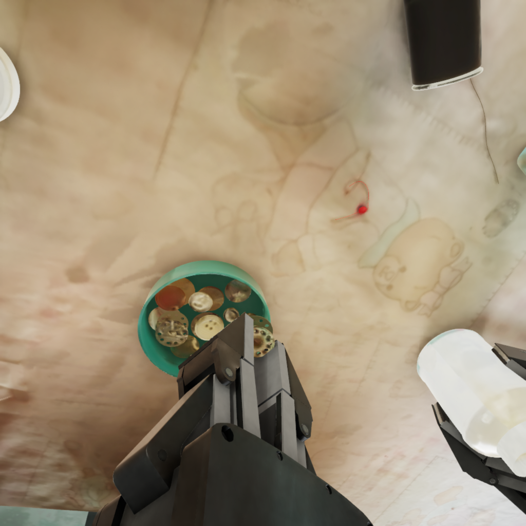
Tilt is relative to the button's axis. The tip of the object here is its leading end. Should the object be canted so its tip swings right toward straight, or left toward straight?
Left

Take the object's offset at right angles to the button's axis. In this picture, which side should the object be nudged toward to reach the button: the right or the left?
It should be nudged toward the left.

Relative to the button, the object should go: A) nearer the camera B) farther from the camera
A
